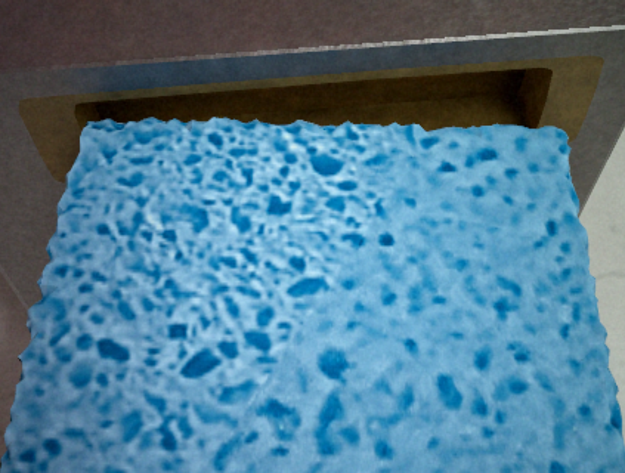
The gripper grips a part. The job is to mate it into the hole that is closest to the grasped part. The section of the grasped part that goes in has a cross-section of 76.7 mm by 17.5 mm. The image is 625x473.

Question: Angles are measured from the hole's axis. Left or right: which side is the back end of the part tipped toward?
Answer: Left

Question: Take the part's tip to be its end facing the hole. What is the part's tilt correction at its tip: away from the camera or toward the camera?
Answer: The tip needs 2.1° toward the camera.

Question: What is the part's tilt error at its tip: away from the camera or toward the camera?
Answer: The tip is off by 2.1° away from the camera.
